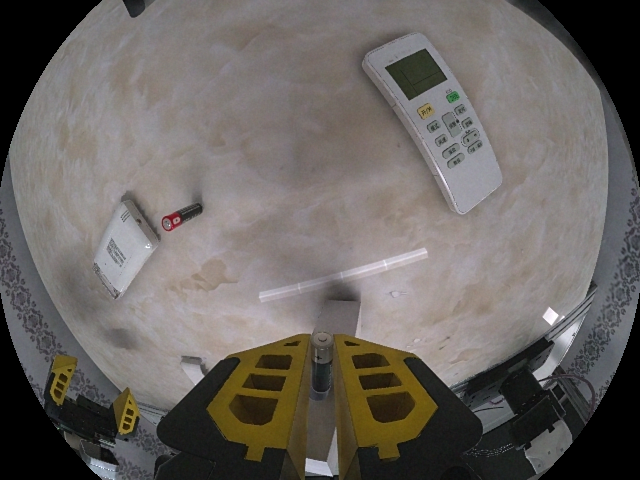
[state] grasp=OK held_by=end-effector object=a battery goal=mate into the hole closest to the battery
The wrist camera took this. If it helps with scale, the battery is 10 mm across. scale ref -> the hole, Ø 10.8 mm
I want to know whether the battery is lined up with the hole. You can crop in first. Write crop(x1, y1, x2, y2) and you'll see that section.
crop(270, 330, 370, 430)
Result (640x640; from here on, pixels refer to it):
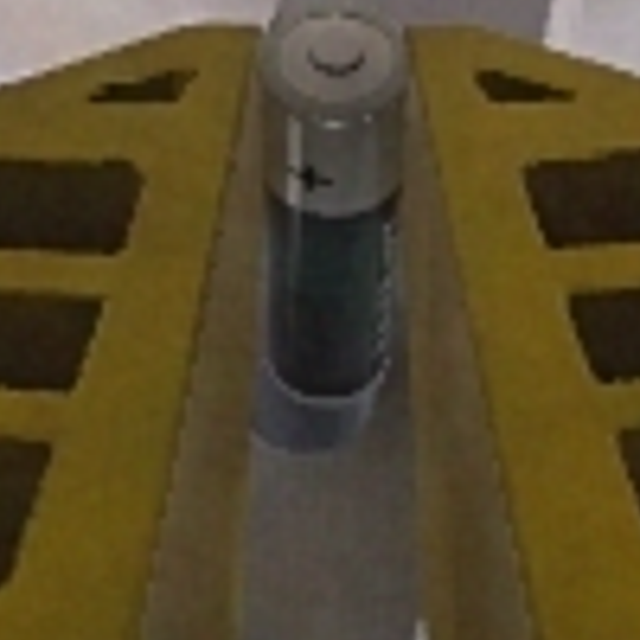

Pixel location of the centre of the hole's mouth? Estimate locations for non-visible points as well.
(306, 400)

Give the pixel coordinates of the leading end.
(327, 360)

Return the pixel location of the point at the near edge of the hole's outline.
(317, 451)

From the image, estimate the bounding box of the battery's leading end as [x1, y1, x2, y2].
[267, 311, 387, 411]

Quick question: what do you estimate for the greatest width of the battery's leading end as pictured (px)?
120 px

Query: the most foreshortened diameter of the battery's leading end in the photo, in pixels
99 px

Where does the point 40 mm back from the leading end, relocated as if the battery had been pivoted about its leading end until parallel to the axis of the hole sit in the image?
(269, 46)

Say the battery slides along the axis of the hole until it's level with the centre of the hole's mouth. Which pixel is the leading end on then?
(330, 377)

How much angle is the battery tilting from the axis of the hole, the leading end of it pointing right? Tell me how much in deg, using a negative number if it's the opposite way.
-5

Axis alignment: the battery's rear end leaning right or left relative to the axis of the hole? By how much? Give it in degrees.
right, 5°

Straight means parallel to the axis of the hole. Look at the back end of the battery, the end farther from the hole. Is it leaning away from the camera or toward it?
Toward it

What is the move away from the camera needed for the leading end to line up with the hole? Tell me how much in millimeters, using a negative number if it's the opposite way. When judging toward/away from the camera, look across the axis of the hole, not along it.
-1.9

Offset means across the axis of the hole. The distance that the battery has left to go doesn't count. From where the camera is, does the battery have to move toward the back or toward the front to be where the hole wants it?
front
